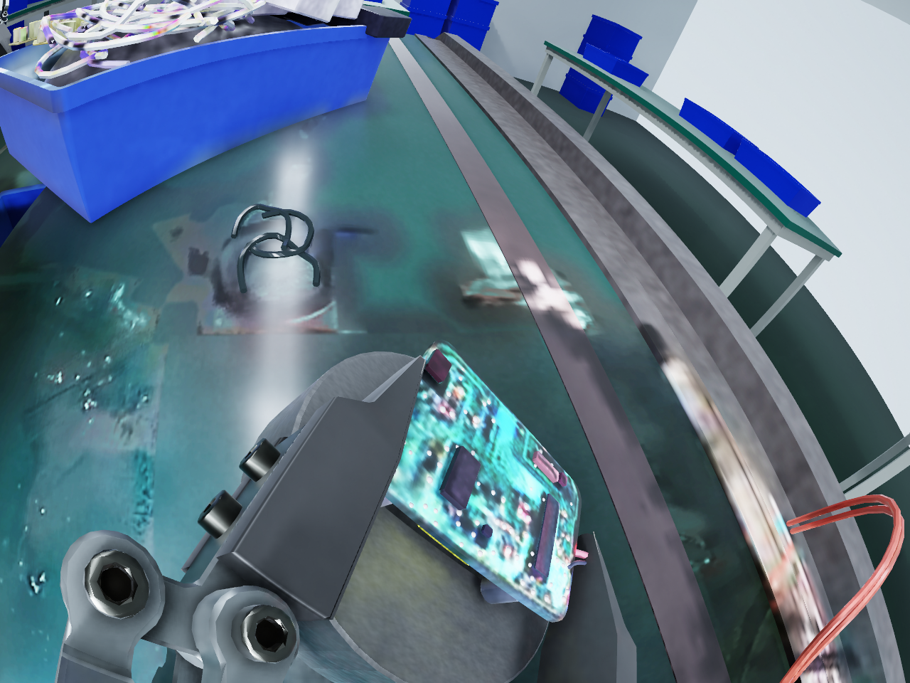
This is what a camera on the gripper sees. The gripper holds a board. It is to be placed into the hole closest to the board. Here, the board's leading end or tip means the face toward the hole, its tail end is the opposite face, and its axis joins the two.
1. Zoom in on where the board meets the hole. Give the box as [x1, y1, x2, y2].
[240, 280, 640, 680]
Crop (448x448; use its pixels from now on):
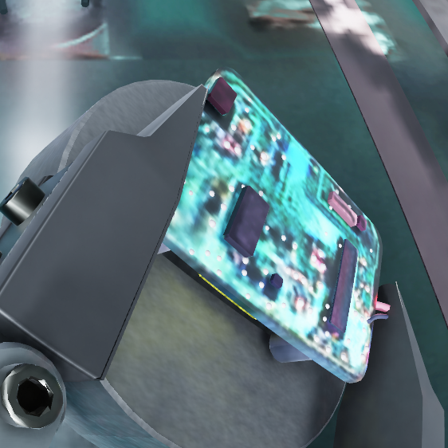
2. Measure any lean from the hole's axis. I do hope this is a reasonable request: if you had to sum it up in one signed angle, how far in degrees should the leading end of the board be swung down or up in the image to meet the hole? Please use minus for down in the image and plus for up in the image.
-4.7°
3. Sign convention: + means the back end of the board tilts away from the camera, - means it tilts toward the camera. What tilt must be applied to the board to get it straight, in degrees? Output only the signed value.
+5.2
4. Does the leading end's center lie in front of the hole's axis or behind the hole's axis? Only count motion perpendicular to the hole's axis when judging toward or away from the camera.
In front
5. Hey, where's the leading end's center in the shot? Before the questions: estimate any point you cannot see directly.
(226, 261)
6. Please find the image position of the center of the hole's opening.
(241, 258)
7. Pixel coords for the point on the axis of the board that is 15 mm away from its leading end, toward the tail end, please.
(277, 246)
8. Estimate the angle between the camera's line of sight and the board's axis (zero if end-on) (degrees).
46.0°
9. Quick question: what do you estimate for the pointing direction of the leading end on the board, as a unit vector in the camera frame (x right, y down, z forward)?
[-0.71, 0.45, 0.54]
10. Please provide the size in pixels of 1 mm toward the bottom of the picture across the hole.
3.9
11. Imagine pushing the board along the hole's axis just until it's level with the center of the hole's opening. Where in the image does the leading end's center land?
(210, 267)
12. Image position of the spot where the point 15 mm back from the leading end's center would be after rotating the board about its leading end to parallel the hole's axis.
(279, 239)
